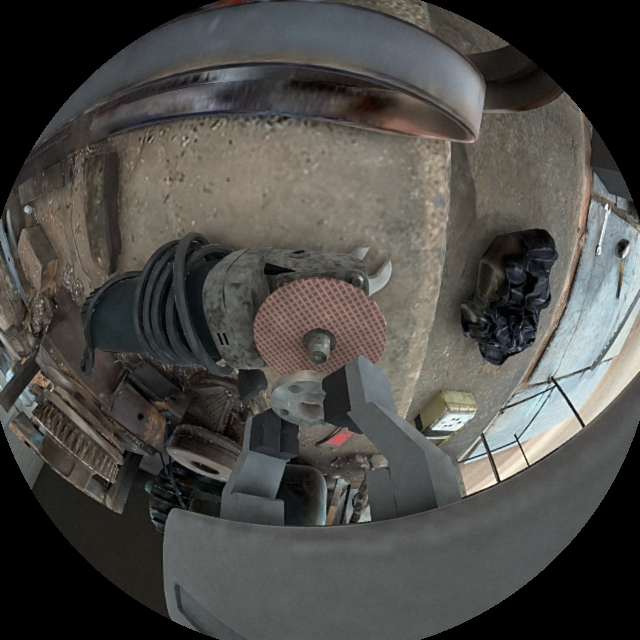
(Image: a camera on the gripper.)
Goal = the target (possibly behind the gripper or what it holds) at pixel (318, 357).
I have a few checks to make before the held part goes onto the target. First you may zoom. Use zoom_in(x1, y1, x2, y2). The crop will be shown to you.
zoom_in(270, 320, 400, 450)
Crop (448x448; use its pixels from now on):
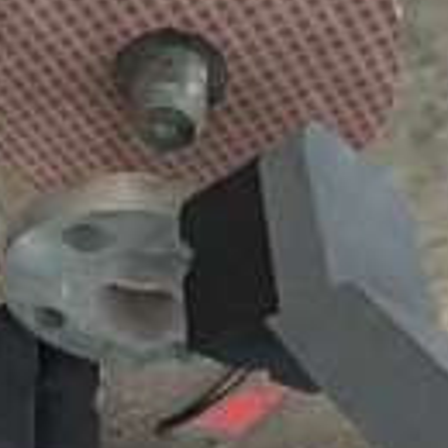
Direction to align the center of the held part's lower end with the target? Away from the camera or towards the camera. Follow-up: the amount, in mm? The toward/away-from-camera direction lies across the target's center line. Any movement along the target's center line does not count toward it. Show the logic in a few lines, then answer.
Leading end at (140, 264), target at (165, 129)
Gap along the axis ≈ 18.8 mm
Pushed straight on, it lands at (151, 149)
Its miss has a component of 21.5 px away from the camera
Scale that way ≈ 5.75 px/mm
Offset = 21.5 / 5.75 = 3.7 mm
So: 3.7 mm towards
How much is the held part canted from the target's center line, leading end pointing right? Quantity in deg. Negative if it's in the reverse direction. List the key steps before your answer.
Leading end at (140, 264)
10 mm back along its center line: (132, 339)
If it were straight, that would be at (133, 338)
The difference has a component of 0.7 px left
At about 9.74 px/mm, that's 0.7 / 9.74 = 0.1 mm
Its back end leans asin(0.1 / 10) = 1° that way, so its leading end points right
So: 1
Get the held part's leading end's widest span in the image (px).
268
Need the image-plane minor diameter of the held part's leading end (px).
162
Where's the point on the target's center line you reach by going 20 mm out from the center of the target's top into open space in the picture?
(155, 253)
